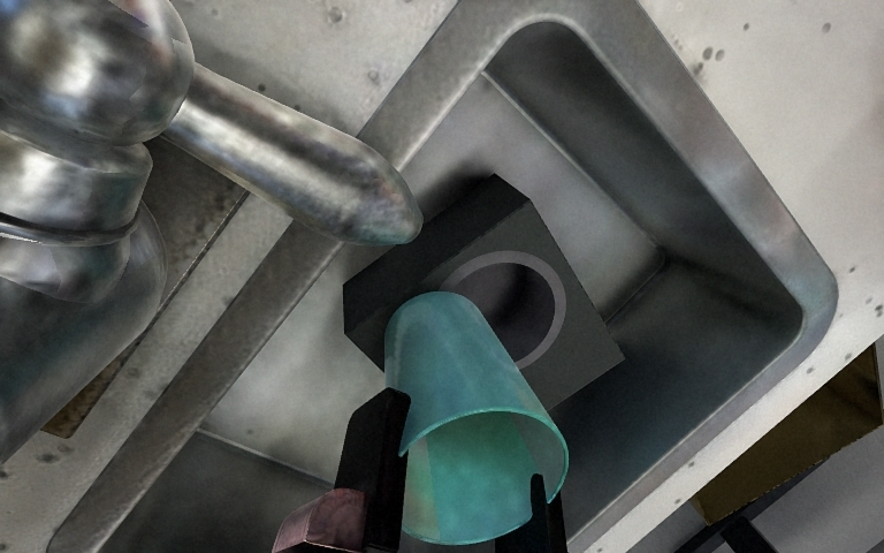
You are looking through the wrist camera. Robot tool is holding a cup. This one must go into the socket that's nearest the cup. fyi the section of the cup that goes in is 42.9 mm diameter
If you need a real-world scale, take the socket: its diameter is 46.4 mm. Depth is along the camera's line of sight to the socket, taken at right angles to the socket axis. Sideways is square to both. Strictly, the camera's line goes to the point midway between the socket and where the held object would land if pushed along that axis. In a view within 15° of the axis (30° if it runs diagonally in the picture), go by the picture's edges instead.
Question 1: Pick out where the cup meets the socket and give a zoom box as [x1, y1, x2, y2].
[160, 73, 640, 553]
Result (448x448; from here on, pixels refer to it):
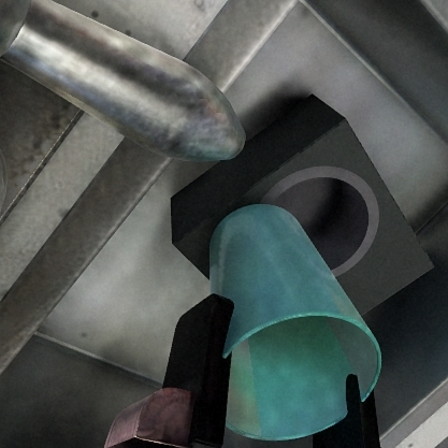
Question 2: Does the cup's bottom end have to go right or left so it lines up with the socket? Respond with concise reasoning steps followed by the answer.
Leading end at (257, 245), socket at (316, 229)
Gap along the axis ≈ 0.5 mm
Pushed straight in, it lands at (256, 244)
Its miss has a component of 60.3 px left
Scale that way ≈ 2.46 px/mm
Offset = 60.3 / 2.46 = 24.5 mm
Final answer: right
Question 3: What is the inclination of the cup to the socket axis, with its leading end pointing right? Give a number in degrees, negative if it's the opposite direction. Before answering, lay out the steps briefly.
Leading end at (257, 245)
50 mm back along its center line: (287, 337)
If it were straight, that would be at (289, 334)
The difference has a component of 3.2 px left
At about 3.34 px/mm, that's 3.2 / 3.34 = 1.0 mm
Its rear end leans asin(1.0 / 50) = 1° that way, so its leading end points right
Final answer: 1
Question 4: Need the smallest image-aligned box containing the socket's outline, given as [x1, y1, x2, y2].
[261, 177, 368, 275]
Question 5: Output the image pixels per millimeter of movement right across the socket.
2.4
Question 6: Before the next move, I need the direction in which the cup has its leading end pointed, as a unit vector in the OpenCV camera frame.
[-0.19, -0.44, 0.88]
